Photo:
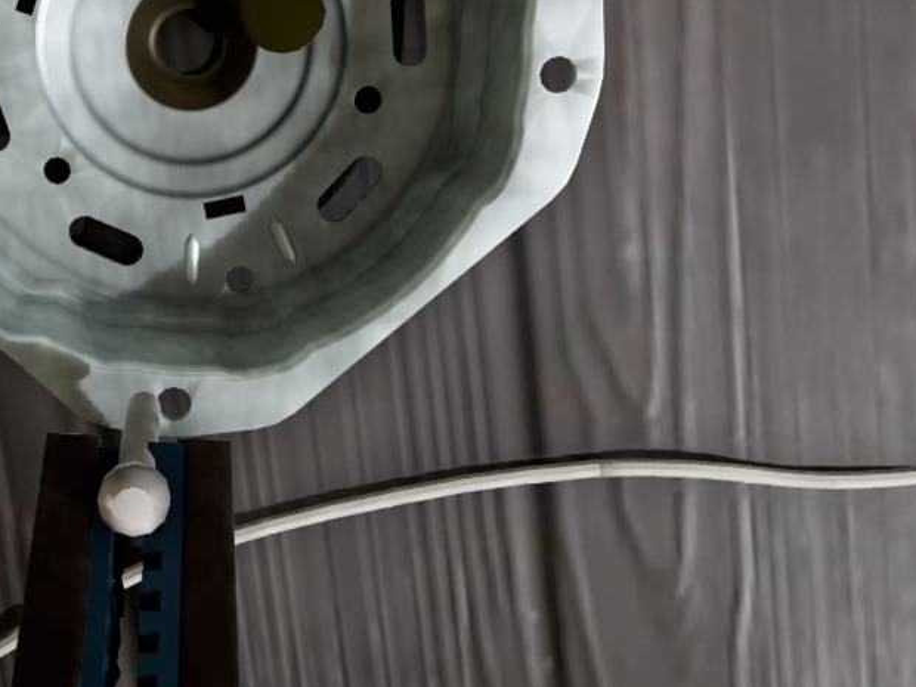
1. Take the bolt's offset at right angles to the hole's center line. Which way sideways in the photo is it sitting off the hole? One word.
left
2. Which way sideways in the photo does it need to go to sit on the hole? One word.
right
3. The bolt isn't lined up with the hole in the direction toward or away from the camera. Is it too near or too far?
Too near
